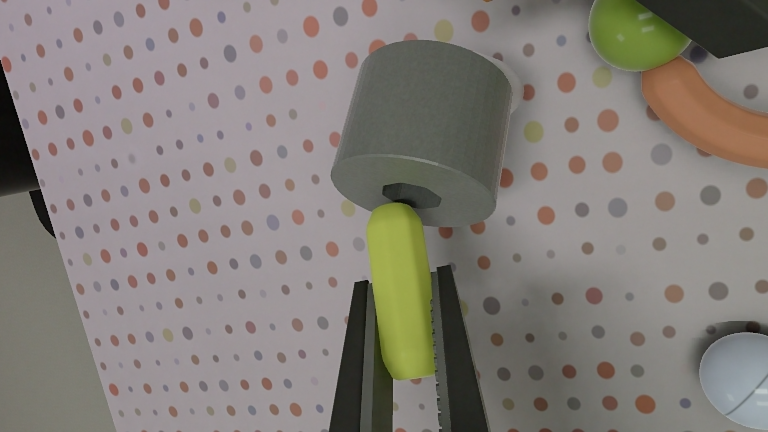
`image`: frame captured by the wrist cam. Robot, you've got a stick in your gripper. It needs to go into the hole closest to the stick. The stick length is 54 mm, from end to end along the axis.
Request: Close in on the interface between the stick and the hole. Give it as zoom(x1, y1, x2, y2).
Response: zoom(260, 130, 530, 400)
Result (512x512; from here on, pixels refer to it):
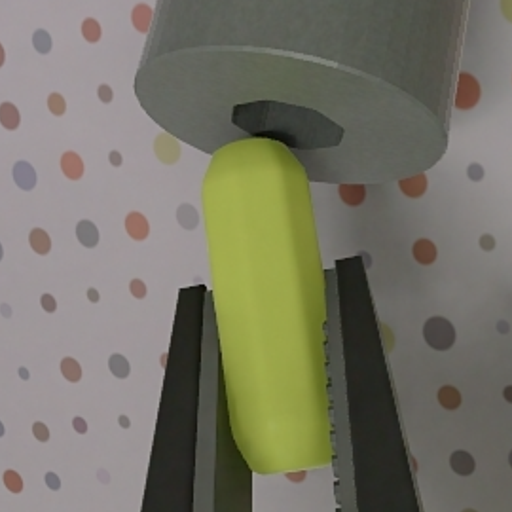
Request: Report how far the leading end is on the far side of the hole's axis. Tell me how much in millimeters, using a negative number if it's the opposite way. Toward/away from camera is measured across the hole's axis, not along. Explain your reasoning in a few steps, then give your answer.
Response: Leading end at [248, 149], hole at [287, 126]
Gap along the axis ≈ 2.9 mm
Pushed straight in, it lands at [251, 133]
Its miss has a component of 15.1 px to the far side
Scale that way ≈ 2.15 px/mm
Offset = 15.1 / 2.15 = 7.0 mm
=> +7.0
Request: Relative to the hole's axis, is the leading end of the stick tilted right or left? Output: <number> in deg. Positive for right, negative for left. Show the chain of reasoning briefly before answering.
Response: Leading end at [248, 149]
50 mm back along its center line: [290, 447]
If it were straight, that would be at [181, 442]
The difference has a component of 108.1 px right
At about 6.43 px/mm, that's 108.1 / 6.43 = 16.8 mm
Its rear end leans asin(16.8 / 50) = 20° that way, so its leading end points left
=> -20
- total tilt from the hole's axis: 20°
